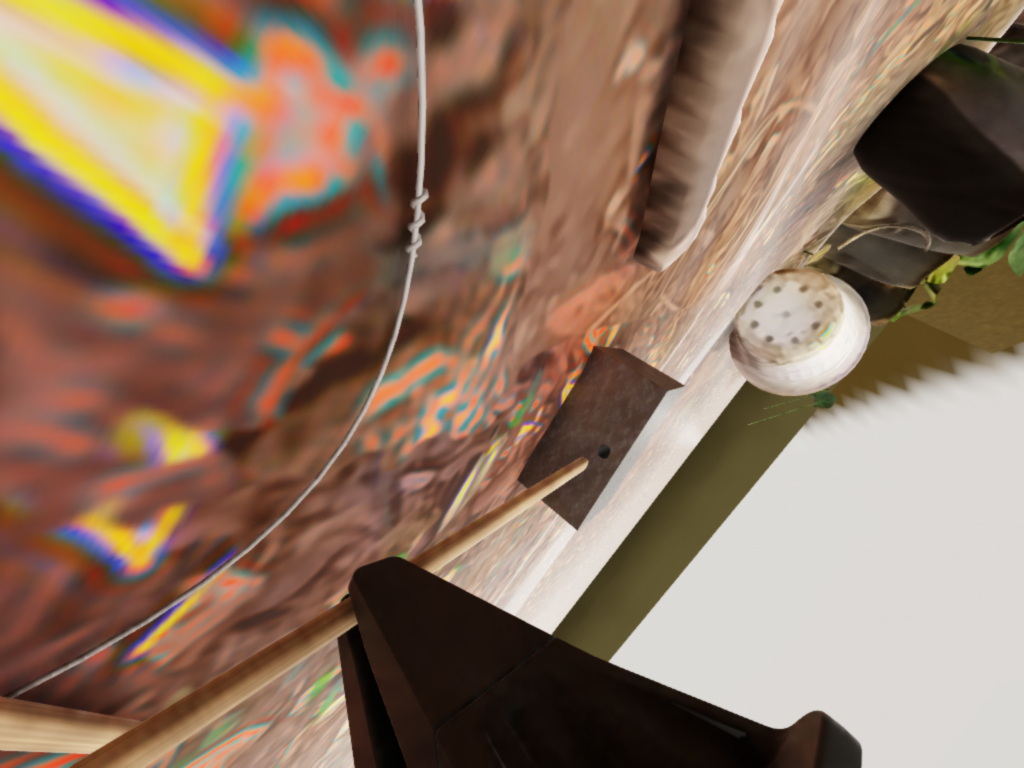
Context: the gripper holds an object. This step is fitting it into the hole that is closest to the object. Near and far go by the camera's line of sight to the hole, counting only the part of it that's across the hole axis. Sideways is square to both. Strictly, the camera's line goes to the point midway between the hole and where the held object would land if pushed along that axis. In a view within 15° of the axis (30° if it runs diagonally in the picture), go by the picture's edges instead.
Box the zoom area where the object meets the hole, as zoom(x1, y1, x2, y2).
zoom(540, 400, 640, 500)
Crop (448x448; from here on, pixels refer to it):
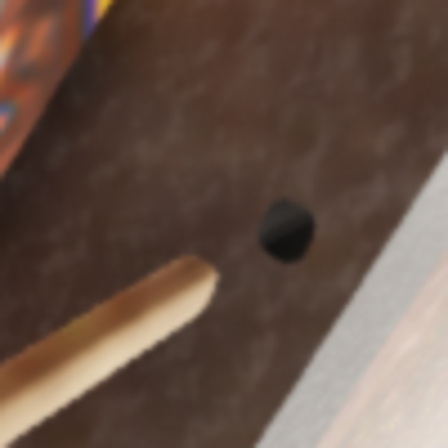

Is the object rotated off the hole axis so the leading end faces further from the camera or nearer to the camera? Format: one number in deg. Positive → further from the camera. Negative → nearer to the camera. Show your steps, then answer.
If it were straight, the object would be seen about 25° from end-on
It's seen about 27° from end-on
Its tail end leans 27 - 25 = 2° further from the camera, so its leading end points nearer to the camera
Final answer: -2

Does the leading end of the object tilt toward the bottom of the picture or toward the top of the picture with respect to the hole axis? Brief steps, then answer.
Leading end at (196, 280)
30 mm back along its center line: (53, 372)
If it were straight, that would be at (54, 356)
The difference has a component of 14.2 px toward the bottom of the picture
At about 12.89 px/mm, that's 14.2 / 12.89 = 1.1 mm
Its tail end leans asin(1.1 / 30) = 2° that way, so its leading end points toward the top of the picture
Final answer: up

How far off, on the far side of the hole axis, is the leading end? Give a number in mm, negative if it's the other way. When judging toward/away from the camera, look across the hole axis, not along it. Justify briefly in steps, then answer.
Leading end at (196, 280), hole at (286, 231)
Gap along the axis ≈ 9.9 mm
Pushed straight in, it lands at (234, 260)
Its miss has a component of 60.0 px further from the camera
Scale that way ≈ 9.57 px/mm
Offset = 60.0 / 9.57 = 6.3 mm
Final answer: 6.3
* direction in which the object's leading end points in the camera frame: [0.52, -0.09, 0.85]
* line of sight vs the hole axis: 22 degrees
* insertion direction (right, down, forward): [0.52, -0.04, 0.85]
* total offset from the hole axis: 6.3 mm
